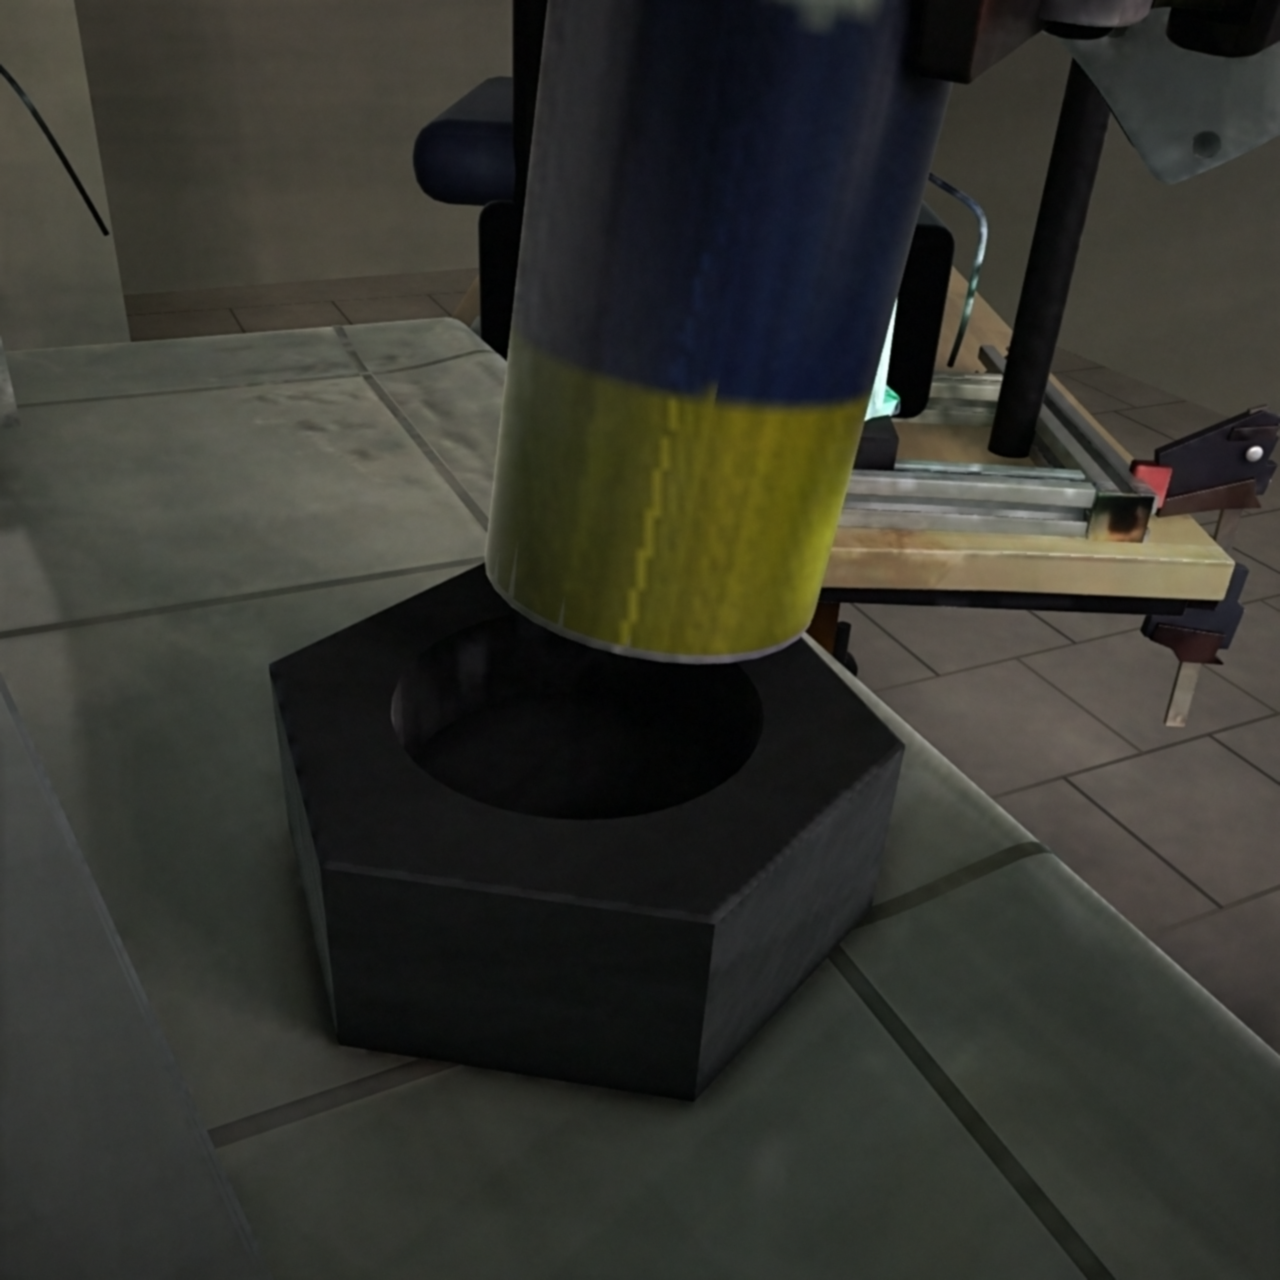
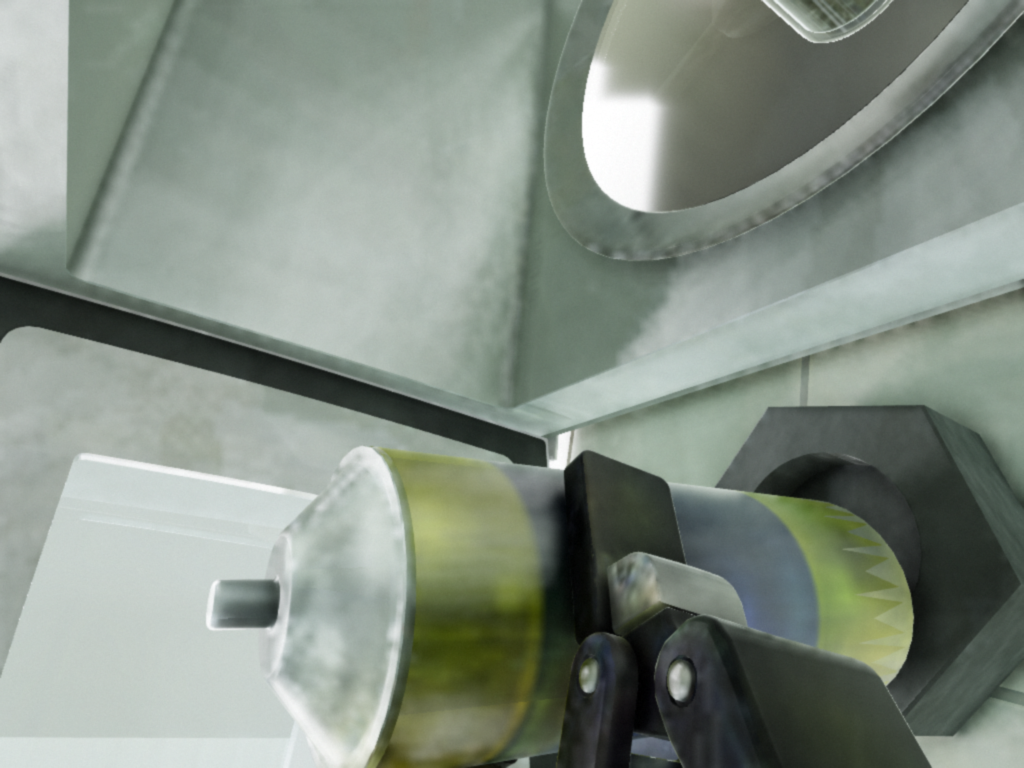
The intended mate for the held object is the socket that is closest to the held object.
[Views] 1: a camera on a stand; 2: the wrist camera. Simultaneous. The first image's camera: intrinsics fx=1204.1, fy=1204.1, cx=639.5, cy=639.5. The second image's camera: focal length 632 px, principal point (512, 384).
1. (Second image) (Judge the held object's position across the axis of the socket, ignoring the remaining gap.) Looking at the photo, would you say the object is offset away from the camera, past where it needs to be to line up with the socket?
No
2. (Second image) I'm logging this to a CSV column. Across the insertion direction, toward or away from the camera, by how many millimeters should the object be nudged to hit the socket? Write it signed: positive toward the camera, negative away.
-9.9
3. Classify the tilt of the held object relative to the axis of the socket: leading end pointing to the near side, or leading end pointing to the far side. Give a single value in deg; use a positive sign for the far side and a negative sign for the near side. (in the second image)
0
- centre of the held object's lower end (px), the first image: (649, 581)
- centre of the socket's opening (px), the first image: (579, 700)
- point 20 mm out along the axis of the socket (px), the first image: (582, 597)
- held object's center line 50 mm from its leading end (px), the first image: (703, 292)
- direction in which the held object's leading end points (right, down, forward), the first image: [-0.16, 0.87, 0.47]
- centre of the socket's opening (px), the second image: (818, 545)
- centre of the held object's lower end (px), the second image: (811, 597)
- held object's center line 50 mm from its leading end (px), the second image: (695, 598)
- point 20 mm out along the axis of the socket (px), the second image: (780, 535)
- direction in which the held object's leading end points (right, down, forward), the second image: [0.84, 0.17, 0.51]
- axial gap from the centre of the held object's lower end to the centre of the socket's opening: 15.2 mm
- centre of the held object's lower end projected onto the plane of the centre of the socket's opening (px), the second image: (841, 602)
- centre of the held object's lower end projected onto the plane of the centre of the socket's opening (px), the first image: (644, 656)
